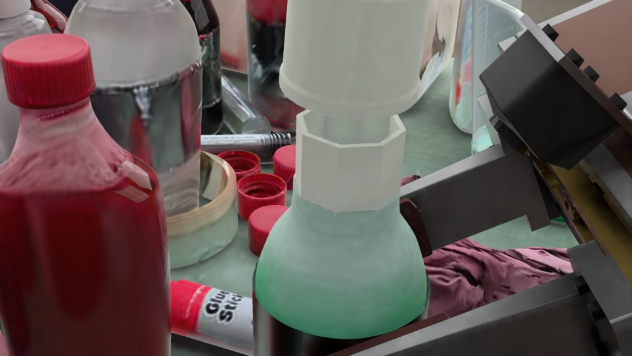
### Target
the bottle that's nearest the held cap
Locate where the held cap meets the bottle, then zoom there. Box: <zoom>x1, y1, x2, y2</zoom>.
<zoom>180, 0, 410, 230</zoom>
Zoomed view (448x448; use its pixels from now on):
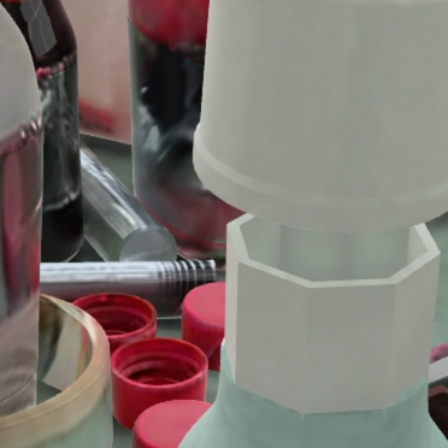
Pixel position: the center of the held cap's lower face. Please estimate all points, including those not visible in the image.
(328, 177)
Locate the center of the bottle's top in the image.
(332, 238)
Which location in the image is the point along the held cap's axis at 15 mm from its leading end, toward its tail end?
(341, 52)
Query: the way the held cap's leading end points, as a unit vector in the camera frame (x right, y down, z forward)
[-0.08, 0.85, 0.53]
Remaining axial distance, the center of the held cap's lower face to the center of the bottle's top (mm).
9.0 mm
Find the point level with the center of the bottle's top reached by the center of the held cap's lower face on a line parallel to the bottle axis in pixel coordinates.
(323, 247)
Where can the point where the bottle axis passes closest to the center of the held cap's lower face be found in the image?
(337, 168)
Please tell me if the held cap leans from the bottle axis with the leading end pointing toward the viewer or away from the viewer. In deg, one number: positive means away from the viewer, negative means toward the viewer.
1.2
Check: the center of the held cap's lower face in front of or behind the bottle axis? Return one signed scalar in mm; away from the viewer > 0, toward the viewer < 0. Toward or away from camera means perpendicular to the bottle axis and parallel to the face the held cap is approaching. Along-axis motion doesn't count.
-2.6
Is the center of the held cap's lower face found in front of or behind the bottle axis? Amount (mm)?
2.6 mm in front
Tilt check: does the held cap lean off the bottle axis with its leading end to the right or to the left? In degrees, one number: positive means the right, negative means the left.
-2.5
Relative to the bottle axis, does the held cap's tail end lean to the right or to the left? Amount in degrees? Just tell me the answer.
2.5° right
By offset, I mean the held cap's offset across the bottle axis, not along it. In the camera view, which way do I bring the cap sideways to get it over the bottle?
To the right
